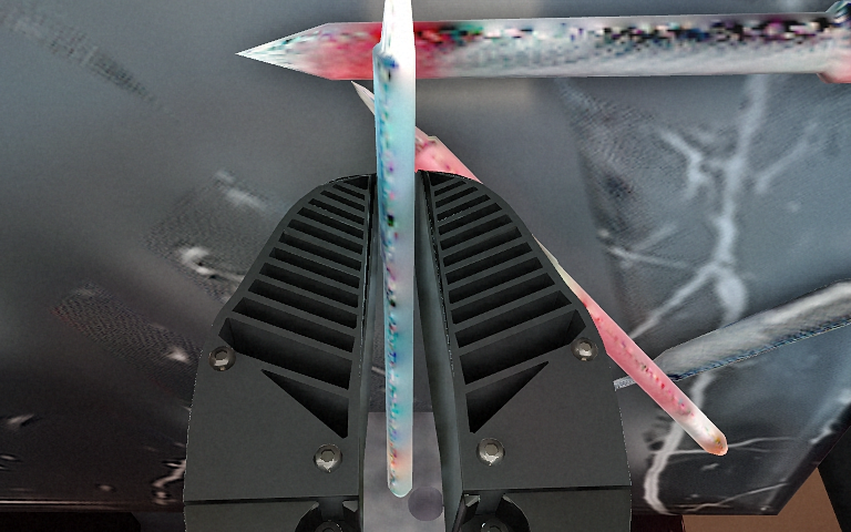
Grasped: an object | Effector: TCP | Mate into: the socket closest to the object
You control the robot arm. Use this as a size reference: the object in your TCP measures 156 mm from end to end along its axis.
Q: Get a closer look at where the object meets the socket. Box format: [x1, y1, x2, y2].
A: [350, 392, 490, 532]
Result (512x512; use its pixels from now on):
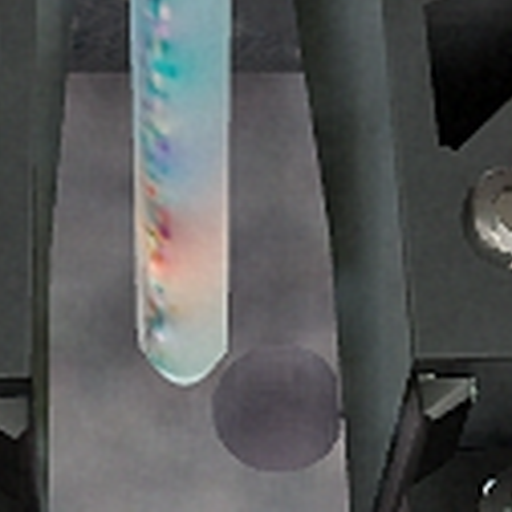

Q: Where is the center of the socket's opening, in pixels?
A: [279, 408]

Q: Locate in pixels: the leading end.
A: [185, 360]

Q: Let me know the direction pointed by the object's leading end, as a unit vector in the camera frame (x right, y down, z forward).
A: [-0.02, 0.72, 0.69]

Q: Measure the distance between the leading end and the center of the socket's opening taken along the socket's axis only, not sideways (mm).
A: 9.8

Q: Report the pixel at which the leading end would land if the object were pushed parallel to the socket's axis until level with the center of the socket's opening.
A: [192, 412]

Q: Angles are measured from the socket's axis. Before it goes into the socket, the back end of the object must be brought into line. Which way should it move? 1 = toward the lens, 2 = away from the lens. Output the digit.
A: 1

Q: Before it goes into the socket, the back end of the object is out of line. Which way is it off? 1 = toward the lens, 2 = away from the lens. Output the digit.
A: 2

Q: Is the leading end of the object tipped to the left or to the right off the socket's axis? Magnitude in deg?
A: 4° left

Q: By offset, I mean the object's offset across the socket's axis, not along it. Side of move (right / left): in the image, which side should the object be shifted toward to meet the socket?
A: Right

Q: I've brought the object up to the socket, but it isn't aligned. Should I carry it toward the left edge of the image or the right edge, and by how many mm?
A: The right edge, 7.1 mm

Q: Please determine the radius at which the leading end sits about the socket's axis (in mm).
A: 7.1
